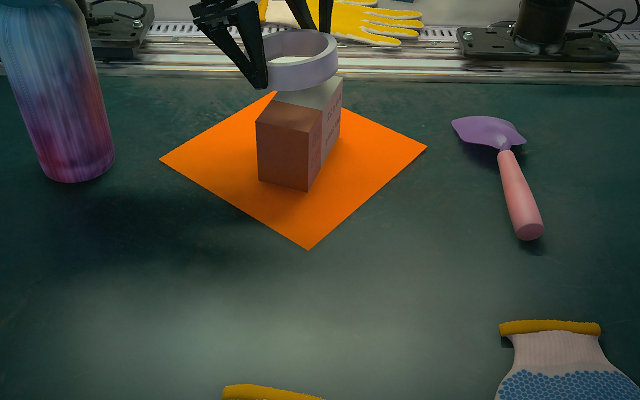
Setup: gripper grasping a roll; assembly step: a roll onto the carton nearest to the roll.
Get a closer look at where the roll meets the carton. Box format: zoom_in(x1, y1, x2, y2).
zoom_in(180, 0, 390, 210)
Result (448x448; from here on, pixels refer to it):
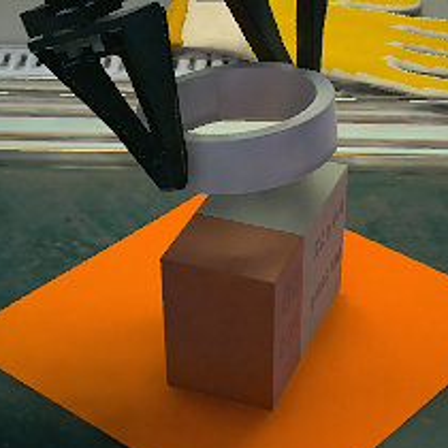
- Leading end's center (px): [241, 150]
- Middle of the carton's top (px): [258, 208]
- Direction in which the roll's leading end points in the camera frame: [0.09, 0.80, 0.59]
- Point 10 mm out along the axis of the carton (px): [259, 189]

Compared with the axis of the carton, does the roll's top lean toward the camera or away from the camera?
Away

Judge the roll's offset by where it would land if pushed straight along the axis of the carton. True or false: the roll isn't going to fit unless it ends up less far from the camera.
True

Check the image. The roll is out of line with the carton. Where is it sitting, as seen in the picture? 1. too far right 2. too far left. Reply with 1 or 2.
2

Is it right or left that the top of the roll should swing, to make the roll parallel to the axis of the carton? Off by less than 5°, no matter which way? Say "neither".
Right
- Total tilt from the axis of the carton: 8°
